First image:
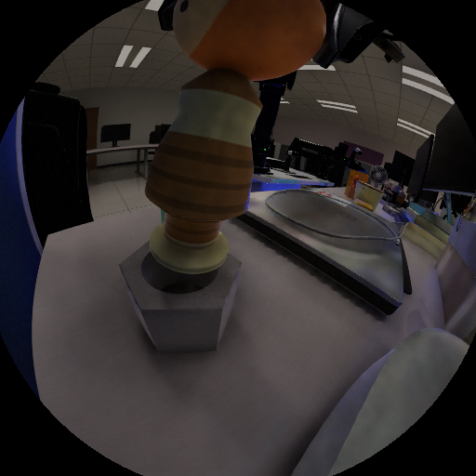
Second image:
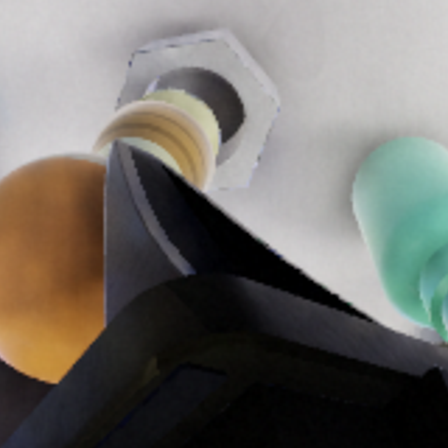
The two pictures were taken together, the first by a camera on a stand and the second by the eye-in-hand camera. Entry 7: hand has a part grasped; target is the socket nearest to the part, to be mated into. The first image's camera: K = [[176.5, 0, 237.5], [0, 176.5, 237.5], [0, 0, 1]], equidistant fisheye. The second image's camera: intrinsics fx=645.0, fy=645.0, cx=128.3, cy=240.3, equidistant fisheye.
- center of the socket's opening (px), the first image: (179, 263)
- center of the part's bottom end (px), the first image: (189, 245)
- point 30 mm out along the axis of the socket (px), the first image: (179, 196)
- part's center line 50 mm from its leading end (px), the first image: (219, 103)
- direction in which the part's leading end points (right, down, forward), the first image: [-0.27, 0.81, 0.52]
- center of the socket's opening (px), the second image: (191, 120)
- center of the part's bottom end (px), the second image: (171, 136)
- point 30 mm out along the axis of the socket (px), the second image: (181, 143)
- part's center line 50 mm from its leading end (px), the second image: (122, 201)
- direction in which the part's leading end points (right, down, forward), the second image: [0.29, -0.45, 0.85]
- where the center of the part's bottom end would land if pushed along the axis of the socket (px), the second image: (176, 127)
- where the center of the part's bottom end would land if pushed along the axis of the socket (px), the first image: (189, 269)

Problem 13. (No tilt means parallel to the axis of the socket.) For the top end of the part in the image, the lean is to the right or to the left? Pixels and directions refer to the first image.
right

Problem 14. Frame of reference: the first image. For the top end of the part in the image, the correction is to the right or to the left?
left

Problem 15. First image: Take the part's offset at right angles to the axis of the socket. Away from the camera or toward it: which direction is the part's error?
Toward the camera.

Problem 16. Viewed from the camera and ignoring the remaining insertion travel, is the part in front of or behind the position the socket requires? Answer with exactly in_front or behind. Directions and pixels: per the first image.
in_front

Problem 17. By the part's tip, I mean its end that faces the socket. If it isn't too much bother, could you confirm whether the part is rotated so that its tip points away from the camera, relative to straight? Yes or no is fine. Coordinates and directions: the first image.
Yes

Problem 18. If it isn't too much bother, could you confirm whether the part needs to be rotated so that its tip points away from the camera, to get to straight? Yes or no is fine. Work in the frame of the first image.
No

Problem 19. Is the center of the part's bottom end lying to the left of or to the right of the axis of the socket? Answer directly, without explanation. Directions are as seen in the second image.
left

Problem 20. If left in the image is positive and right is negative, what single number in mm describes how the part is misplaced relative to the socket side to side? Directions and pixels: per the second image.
+5.0 mm
